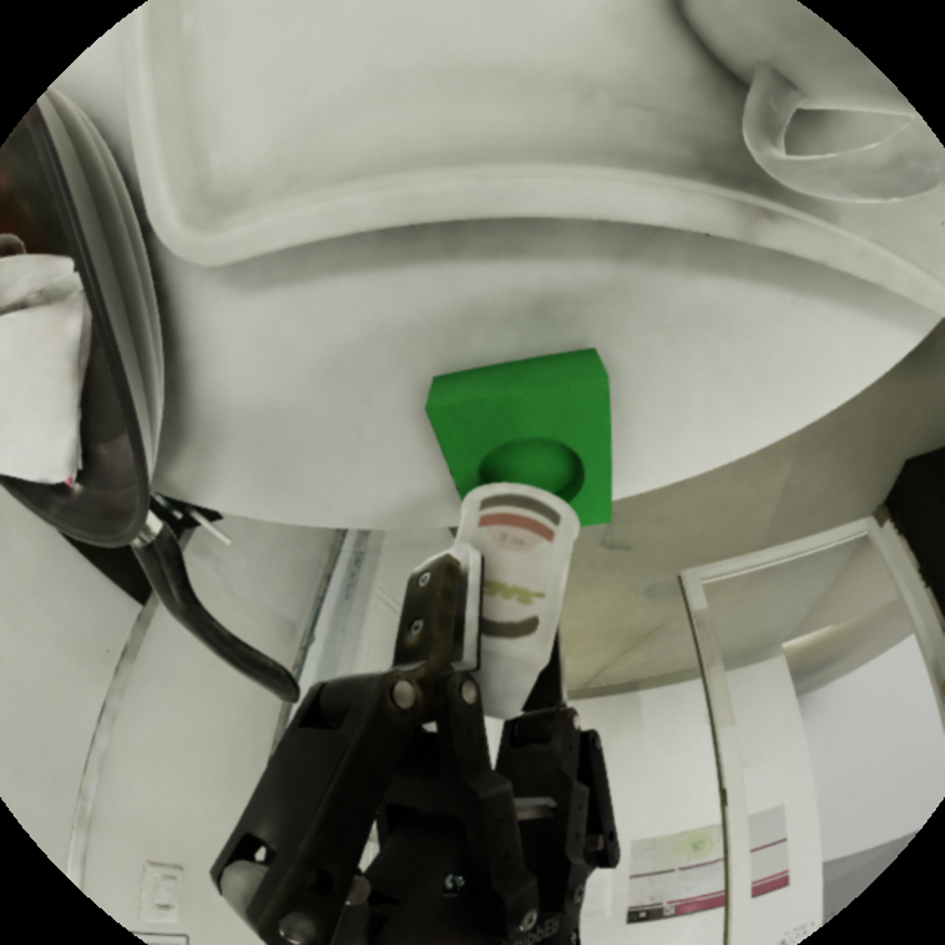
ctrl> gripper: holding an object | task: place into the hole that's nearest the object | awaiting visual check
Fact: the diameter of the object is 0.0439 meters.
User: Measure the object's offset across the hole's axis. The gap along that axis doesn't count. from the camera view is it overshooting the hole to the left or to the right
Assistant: to the left
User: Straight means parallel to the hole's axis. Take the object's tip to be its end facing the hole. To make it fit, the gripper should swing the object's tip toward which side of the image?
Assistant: Left
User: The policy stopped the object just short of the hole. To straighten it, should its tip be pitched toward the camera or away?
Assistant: Its tip should be pitched away from the camera.
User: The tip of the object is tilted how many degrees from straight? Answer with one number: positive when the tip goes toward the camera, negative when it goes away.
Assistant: +8.6°
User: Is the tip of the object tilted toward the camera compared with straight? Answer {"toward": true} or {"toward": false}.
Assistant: {"toward": true}
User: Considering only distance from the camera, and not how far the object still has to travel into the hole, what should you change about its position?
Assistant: Move it farther from the camera
